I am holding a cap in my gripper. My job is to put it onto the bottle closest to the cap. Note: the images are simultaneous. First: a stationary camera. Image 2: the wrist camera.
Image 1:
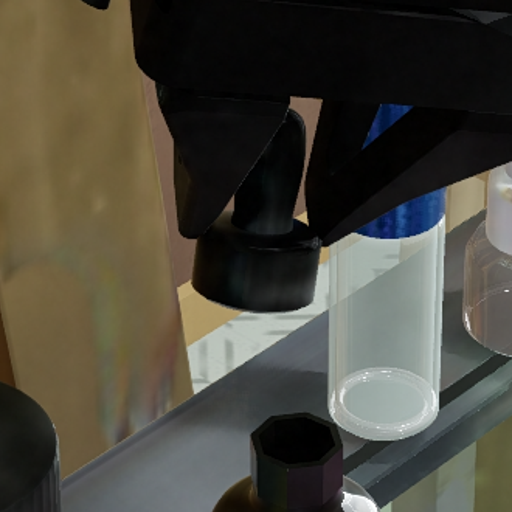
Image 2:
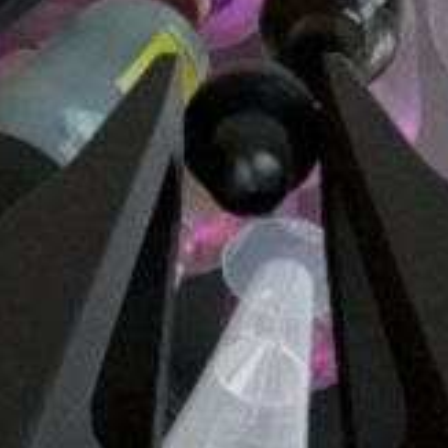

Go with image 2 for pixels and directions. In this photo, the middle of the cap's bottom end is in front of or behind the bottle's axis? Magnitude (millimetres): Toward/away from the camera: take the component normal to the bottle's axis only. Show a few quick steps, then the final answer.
Image 2: leading end at (252, 121), bottle at (317, 67)
Image 1: leading end at (251, 295), bottle at (296, 440)
Let g be the gap along the axis, d the offset away from image 2's camera, and s the offset to the right in image 2
s ≈ -8.0 mm
In image 2 it looks 12.0 mm out along the axis: 0.41 g + 0.91 d + 0.06 s = 12.0
In image 1 it looks 25.6 mm out along the axis: 0.79 g - 0.61 d - 0.07 s = 25.6
Solving: g = 31.4 mm, d = -0.4 mm
Answer: in front, 0.4 mm
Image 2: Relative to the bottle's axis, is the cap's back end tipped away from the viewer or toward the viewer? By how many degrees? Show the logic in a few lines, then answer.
If it were straight, the cap would be seen about 30° from end-on
It's seen about 14° from end-on
Its back end leans 30 - 14 = 16° toward the viewer, so its leading end points away from the viewer
Answer: toward, 16 degrees
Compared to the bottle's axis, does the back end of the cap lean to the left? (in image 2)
no
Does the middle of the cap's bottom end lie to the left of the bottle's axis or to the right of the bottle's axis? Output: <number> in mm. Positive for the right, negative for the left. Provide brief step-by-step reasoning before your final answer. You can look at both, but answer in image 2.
Leading end at (252, 121), bottle at (317, 67)
Gap along the axis ≈ 31.3 mm
Pushed straight on, it lands at (282, 52)
Its miss has a component of 38.9 px to the left
Scale that way ≈ 4.85 px/mm
Offset = 38.9 / 4.85 = 8.0 mm
Answer: -8.0
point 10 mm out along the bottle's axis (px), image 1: (296, 396)
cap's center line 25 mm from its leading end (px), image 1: (270, 160)
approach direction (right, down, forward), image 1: [0.00, 0.82, 0.57]
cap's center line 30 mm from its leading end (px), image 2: (248, 175)
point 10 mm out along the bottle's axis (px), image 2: (312, 87)
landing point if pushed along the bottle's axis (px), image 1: (253, 435)
